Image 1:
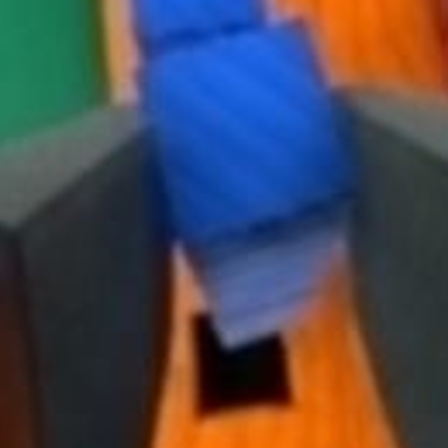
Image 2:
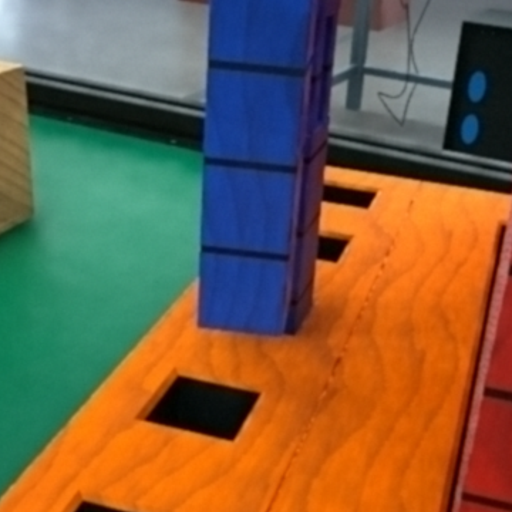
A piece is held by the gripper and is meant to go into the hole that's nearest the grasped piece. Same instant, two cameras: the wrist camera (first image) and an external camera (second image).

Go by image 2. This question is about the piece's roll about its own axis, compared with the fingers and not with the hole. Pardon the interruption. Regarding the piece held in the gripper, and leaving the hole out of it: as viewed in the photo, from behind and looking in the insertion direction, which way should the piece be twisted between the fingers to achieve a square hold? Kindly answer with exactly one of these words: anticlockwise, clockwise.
clockwise
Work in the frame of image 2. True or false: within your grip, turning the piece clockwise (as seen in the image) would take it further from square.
False
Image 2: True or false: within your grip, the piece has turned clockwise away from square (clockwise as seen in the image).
False
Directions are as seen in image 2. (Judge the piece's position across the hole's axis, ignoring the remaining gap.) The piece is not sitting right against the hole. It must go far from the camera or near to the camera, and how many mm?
Near to the camera, by 8.2 mm.
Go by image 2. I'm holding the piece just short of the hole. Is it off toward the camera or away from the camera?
It's off away from the camera.
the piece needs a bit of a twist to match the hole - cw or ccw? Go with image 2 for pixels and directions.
cw
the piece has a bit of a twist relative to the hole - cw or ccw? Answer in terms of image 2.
ccw
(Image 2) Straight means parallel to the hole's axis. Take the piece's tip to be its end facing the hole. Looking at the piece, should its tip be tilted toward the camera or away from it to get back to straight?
away
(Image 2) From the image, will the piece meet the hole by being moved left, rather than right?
Yes
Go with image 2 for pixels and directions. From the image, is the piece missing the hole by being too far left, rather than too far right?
No
